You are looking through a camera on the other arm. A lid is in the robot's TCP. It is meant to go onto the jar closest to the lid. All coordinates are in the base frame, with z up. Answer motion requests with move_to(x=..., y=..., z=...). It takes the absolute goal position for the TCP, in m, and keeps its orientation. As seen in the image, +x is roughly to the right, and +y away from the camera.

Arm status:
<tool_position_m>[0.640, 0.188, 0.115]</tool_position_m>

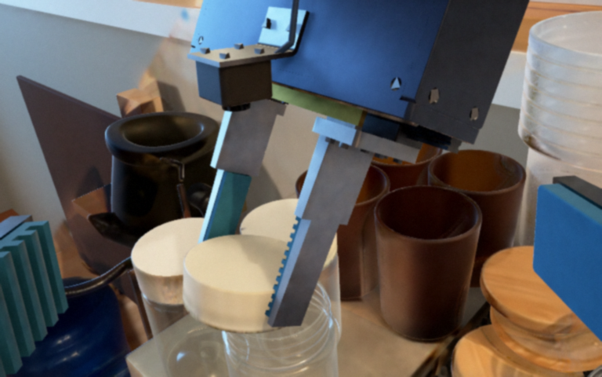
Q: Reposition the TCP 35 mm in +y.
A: move_to(x=0.640, y=0.223, z=0.115)
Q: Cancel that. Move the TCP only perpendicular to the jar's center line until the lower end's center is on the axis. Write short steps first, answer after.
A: Now at [0.640, 0.188, 0.115]
Move by [0.013, 0.011, 0.000]
x: 0.640 + 0.013 = 0.653
y: 0.188 + 0.011 = 0.199
z: 0.115 + 0.000 = 0.115
Answer: move_to(x=0.653, y=0.199, z=0.115)
